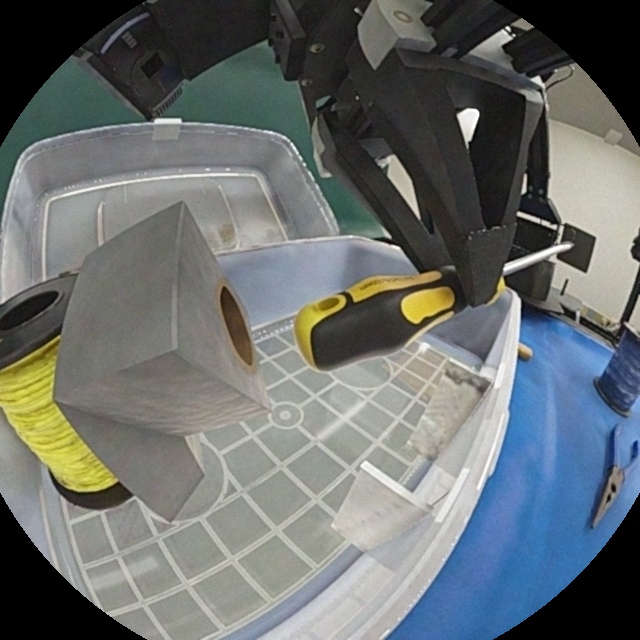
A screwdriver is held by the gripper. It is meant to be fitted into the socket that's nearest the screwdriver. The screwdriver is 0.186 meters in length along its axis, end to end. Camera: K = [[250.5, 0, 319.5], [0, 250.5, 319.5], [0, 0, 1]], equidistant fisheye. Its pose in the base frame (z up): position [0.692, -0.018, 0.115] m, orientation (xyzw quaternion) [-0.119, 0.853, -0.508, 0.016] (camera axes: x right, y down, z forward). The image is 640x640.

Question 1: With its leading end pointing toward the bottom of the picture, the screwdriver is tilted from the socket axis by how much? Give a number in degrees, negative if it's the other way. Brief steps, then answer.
Leading end at (296, 345)
50 mm back along its center line: (424, 301)
If it were straight, that would be at (423, 300)
The difference has a component of 1.1 px toward the bottom of the picture
At about 2.65 px/mm, that's 1.1 / 2.65 = 0.4 mm
Its back end leans asin(0.4 / 50) = 0° that way
Final answer: 0

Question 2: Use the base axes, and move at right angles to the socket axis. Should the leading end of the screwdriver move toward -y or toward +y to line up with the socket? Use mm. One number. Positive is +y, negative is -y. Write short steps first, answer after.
Move toward the bottom of the picture ≈ -12.6 mm, along [-0.49, 0.35, -0.79]
Move further from the camera ≈ -6.3 mm, along [0.23, -0.83, -0.51]
y: -12.6 × 0.35 + -6.3 × -0.83 = 0.8 mm
Final answer: 0.8

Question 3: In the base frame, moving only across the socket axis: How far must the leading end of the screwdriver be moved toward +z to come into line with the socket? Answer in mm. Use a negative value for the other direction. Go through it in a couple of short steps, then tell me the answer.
Move toward the bottom of the picture ≈ -12.6 mm, along [-0.49, 0.35, -0.79]
Move further from the camera ≈ -6.3 mm, along [0.23, -0.83, -0.51]
z: -12.6 × -0.79 + -6.3 × -0.51 = 13.2 mm
Final answer: 13.2

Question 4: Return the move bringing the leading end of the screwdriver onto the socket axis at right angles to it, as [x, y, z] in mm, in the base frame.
[4.8, 0.8, 13.2]

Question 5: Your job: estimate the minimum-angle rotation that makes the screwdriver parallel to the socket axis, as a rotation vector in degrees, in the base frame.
[0, 0, 0]

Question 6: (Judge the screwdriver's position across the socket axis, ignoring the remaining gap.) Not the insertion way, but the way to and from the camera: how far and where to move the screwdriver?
6.3 mm closer to the camera

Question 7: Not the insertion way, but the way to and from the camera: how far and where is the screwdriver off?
6.3 mm too far from the camera
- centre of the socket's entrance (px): (237, 325)
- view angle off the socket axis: 77°
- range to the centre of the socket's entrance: 8.1 cm
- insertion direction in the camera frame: [-0.94, 0.33, -0.09]
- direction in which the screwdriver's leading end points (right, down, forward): [-0.94, 0.32, -0.09]
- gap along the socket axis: 15.6 mm
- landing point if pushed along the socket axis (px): (253, 360)
